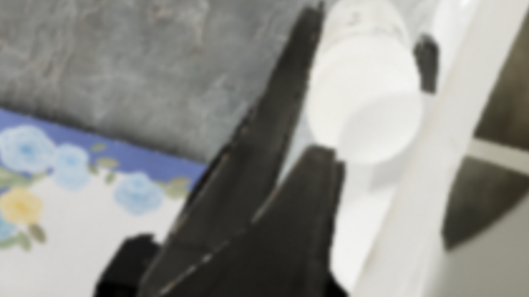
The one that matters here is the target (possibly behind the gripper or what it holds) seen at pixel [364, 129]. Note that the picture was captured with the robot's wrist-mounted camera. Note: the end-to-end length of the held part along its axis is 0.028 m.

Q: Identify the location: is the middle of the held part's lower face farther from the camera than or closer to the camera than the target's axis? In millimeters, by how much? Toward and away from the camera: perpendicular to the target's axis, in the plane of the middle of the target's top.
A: Closer, 2.1 mm
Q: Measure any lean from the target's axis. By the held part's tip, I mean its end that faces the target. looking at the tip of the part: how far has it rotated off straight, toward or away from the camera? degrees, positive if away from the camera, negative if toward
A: -4°
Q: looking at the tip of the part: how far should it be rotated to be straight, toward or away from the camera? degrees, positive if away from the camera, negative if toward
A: +4°
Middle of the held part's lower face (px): (405, 150)
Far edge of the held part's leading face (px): (402, 206)
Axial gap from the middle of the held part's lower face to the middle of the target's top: 11.9 mm
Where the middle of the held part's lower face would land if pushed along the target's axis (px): (405, 120)
